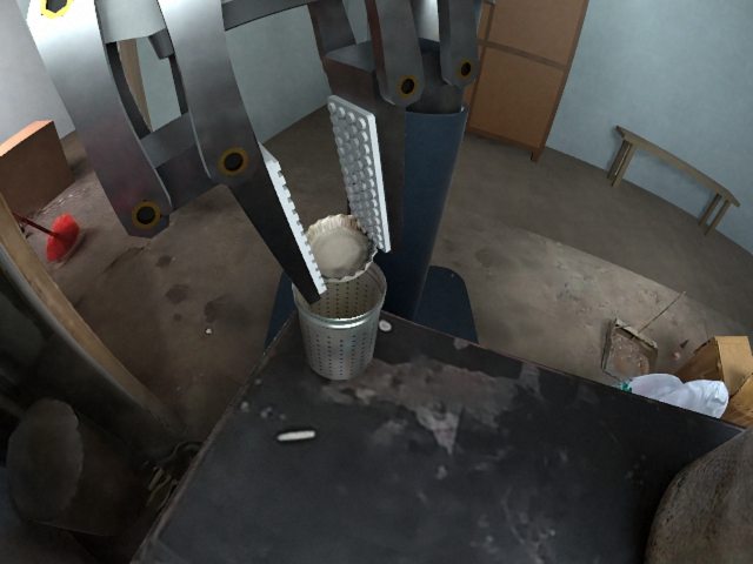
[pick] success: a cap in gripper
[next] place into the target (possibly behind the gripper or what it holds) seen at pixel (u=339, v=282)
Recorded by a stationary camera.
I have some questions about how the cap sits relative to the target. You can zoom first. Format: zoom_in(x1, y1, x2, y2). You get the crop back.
zoom_in(250, 190, 410, 350)
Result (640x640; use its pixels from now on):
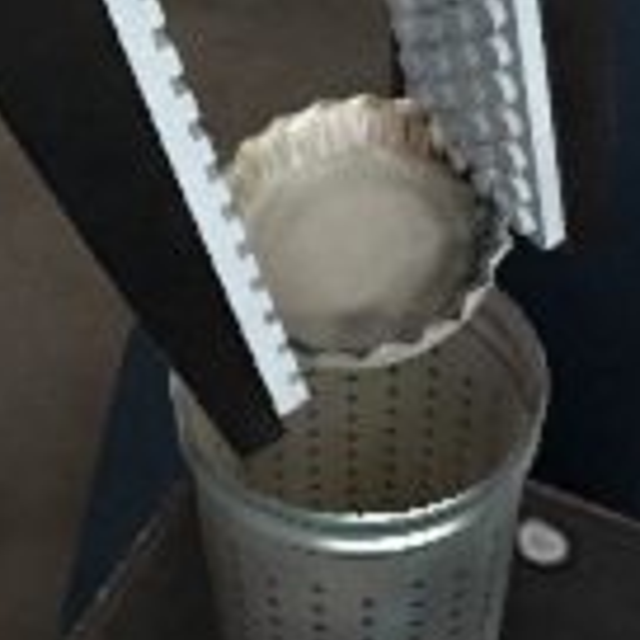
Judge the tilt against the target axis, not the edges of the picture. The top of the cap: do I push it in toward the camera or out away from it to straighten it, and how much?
Out away from the camera, 11 degrees
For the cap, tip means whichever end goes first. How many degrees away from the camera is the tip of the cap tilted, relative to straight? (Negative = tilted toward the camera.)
11°
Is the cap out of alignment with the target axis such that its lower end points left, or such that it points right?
Right
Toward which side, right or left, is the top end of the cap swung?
left
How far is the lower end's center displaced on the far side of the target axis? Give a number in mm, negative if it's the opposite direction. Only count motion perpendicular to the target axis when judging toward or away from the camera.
0.0
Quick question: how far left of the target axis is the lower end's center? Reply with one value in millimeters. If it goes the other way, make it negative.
0.0
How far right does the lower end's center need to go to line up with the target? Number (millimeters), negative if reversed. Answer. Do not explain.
0.0
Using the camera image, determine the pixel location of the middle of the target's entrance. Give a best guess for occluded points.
(359, 368)
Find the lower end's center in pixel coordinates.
(362, 255)
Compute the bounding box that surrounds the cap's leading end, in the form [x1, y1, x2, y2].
[227, 150, 499, 375]
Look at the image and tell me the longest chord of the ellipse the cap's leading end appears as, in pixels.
275 px
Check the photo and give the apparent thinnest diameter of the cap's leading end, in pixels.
221 px
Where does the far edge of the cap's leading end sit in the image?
(360, 150)
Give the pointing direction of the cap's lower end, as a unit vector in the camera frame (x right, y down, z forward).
[0.06, 0.51, 0.86]
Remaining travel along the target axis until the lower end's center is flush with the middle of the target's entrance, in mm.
15.4 mm
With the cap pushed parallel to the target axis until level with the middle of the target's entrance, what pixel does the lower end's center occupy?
(360, 368)
